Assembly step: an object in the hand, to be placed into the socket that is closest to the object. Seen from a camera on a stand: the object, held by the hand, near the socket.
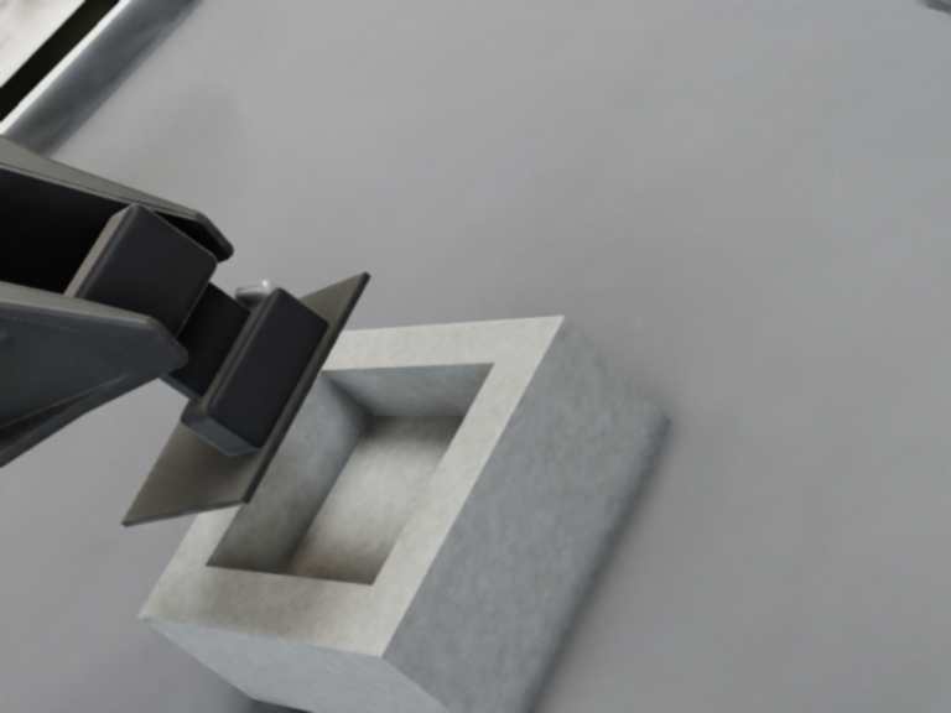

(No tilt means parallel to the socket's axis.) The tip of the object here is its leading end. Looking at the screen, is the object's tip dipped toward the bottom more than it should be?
No
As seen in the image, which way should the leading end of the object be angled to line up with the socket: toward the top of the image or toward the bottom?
bottom
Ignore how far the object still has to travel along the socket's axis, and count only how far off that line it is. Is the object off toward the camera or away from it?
toward
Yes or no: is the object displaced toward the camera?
Yes
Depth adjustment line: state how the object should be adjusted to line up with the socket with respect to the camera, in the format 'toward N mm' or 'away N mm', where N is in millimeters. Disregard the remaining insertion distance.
away 4.3 mm
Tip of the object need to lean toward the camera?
No
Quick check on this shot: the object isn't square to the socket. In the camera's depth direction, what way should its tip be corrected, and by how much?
Away from the camera, 8.3°
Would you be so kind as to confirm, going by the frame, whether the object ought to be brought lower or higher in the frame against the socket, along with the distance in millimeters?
Higher, 4.2 mm
